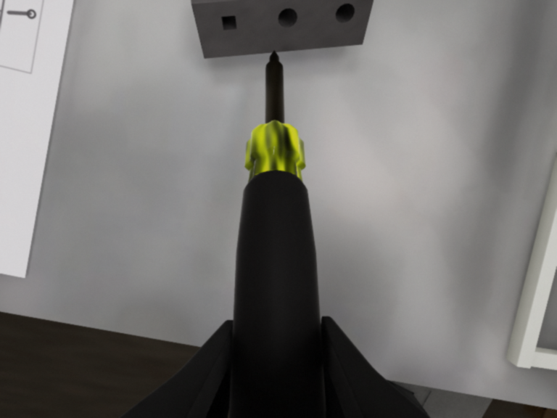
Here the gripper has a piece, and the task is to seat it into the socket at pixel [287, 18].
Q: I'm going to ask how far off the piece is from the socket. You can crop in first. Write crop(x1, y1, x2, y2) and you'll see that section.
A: crop(210, 0, 340, 130)
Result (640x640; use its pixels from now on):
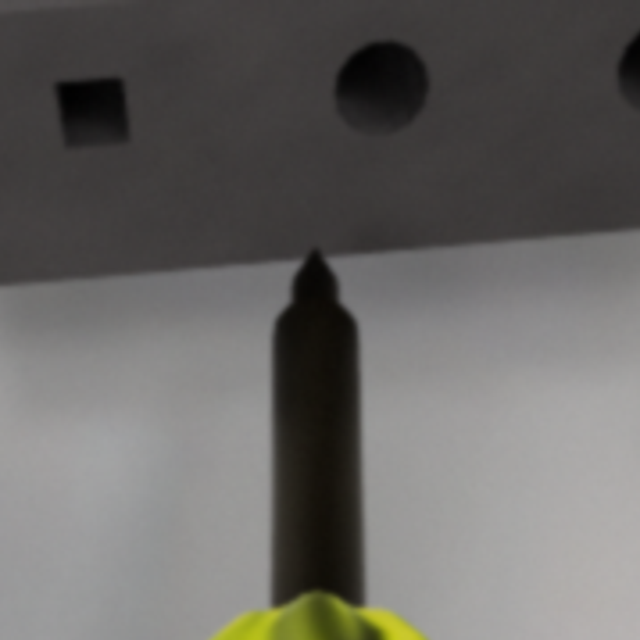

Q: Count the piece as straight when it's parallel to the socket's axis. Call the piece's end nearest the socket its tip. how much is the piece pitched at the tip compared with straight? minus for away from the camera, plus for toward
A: -3°

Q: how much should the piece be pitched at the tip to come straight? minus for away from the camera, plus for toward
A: +3°

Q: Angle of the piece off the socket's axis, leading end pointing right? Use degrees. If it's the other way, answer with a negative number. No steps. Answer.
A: +6

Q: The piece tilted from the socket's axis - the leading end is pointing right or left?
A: right

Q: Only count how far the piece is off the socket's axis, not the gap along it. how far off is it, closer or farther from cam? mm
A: farther, 5 mm
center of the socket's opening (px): [381, 89]
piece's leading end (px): [314, 246]
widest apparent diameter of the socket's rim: 99 px
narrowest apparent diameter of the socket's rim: 88 px
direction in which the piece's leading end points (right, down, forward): [-0.01, -0.87, 0.49]
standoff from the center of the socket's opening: 16 mm
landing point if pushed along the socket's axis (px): [297, 154]
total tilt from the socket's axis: 7 degrees
